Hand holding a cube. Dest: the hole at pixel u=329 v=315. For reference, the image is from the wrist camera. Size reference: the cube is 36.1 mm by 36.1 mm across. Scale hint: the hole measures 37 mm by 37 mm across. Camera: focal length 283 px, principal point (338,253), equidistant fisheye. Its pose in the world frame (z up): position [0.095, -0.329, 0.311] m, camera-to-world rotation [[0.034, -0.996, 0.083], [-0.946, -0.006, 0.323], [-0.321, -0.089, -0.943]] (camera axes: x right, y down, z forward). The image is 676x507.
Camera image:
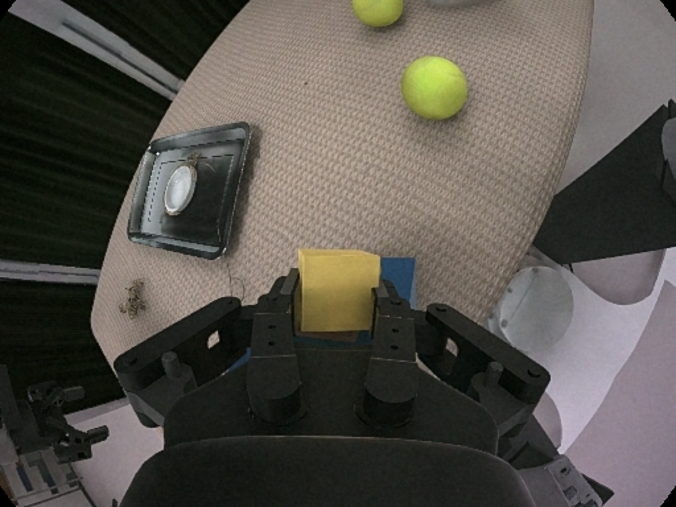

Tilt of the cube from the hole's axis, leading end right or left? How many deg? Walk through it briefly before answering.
Leading end at (333,319)
30 mm back along its center line: (335,263)
If it were straight, that would be at (324,269)
The difference has a component of 11.9 px right
At about 2.02 px/mm, that's 11.9 / 2.02 = 5.9 mm
Its tail end leans asin(5.9 / 30) = 11° that way, so its leading end points left
So: 11° left

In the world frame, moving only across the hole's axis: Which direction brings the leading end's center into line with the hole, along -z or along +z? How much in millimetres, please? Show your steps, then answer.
Move right ≈ -1.5 mm, along [0.20, -0.91, -0.36]
Move farther from the camera ≈ 21.7 mm, along [0.45, 0.41, -0.79]
z: -1.5 × -0.36 + 21.7 × -0.79 = -16.6 mm
So: 16.6 mm -z

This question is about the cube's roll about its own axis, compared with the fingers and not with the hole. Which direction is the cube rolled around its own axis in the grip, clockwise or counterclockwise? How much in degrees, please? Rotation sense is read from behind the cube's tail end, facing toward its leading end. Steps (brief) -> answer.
Across its leading end, its midline runs from (299,320) to (365,318)
Square in the fingers, that would run from (299,318) to (367,320)
So it's rolled about 10° counterclockwise
So: 10° counterclockwise

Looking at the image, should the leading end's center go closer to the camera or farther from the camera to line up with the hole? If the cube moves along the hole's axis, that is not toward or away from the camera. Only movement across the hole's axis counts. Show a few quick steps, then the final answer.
Leading end at (333,319), hole at (329,315)
Gap along the axis ≈ 12.0 mm
Pushed straight in, it lands at (336,336)
Its miss has a component of 22.3 px closer to the camera
Scale that way ≈ 1.03 px/mm
Offset = 22.3 / 1.03 = 21.7 mm
So: Farther

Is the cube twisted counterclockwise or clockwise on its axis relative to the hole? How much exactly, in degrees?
29° counterclockwise

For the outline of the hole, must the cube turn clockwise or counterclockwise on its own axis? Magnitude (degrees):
29° clockwise

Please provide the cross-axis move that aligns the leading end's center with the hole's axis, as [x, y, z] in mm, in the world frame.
[9.4, 10.3, -16.7]

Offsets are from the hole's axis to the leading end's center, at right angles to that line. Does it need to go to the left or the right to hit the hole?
left

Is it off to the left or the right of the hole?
right

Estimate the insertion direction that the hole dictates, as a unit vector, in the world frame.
[-0.87, 0.00, -0.49]

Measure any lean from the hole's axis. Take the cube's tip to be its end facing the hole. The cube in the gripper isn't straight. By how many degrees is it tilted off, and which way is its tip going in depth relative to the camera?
18°, tip toward the camera
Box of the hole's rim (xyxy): [290, 297, 365, 337]
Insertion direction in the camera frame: [0.13, 0.91, 0.39]
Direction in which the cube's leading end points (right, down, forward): [-0.04, 1.00, 0.08]
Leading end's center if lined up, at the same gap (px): (327,299)
